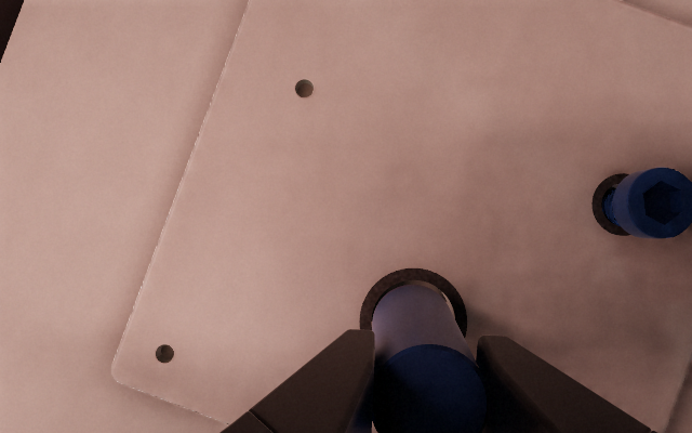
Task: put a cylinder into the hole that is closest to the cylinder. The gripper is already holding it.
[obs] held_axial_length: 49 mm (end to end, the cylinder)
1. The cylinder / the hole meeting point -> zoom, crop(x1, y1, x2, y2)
crop(310, 233, 510, 433)
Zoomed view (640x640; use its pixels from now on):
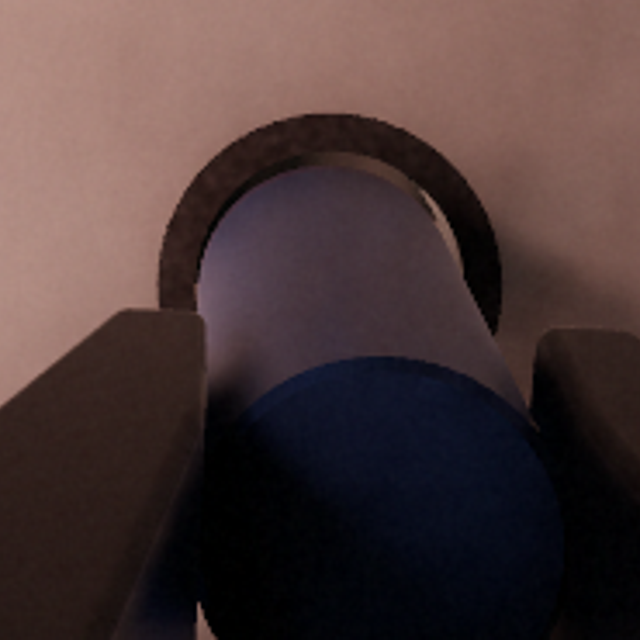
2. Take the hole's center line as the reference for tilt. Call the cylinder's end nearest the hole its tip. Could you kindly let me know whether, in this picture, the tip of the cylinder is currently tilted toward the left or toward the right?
The tip is tilted toward the right.
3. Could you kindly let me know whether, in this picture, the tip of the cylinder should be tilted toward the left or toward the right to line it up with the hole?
The tip should be tilted toward the left.
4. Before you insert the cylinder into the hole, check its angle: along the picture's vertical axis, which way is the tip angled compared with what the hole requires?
Up
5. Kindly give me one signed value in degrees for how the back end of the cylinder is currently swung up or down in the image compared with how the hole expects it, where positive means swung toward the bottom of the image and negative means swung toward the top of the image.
+5°
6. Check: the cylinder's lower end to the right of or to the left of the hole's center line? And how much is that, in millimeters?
left, 0.5 mm
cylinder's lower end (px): (326, 290)
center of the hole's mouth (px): (329, 285)
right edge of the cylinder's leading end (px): (455, 291)
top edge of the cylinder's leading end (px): (326, 163)
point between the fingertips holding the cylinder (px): (339, 425)
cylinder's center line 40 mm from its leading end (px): (370, 481)
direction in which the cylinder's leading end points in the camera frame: [0.04, -0.07, 1.00]
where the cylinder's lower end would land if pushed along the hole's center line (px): (322, 283)
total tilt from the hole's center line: 5°
